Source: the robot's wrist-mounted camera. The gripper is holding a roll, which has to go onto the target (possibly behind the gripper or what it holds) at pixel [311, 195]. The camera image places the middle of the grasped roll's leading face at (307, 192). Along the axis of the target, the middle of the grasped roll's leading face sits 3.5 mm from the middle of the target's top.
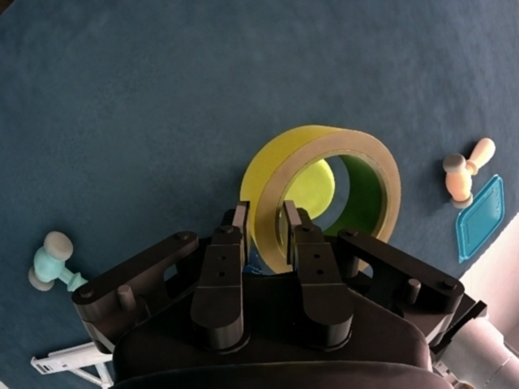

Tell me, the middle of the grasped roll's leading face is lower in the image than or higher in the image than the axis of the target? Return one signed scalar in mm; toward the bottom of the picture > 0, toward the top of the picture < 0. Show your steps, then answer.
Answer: Leading end at (307, 192), target at (311, 195)
Gap along the axis ≈ 3.5 mm
Pushed straight on, it lands at (306, 191)
Its miss has a component of 3.9 px toward the top of the picture
Scale that way ≈ 1.23 px/mm
Offset = 3.9 / 1.23 = 3.2 mm
Final answer: -3.2

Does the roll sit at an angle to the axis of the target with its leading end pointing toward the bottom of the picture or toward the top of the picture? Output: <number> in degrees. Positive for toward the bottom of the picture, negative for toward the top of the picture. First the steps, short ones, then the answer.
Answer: Leading end at (307, 192)
30 mm back along its center line: (324, 205)
If it were straight, that would be at (323, 204)
The difference has a component of 1.2 px toward the bottom of the picture
At about 1.43 px/mm, that's 1.2 / 1.43 = 0.8 mm
Its tail end leans asin(0.8 / 30) = 2° that way, so its leading end points toward the top of the picture
Final answer: -2

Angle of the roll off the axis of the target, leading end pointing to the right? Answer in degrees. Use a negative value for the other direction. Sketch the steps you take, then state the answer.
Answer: Leading end at (307, 192)
30 mm back along its center line: (324, 205)
If it were straight, that would be at (323, 204)
The difference has a component of 1.8 px to the right
At about 1.36 px/mm, that's 1.8 / 1.36 = 1.3 mm
Its tail end leans asin(1.3 / 30) = 2° that way, so its leading end points to the left
Final answer: -2
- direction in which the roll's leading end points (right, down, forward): [-0.22, -0.29, 0.93]
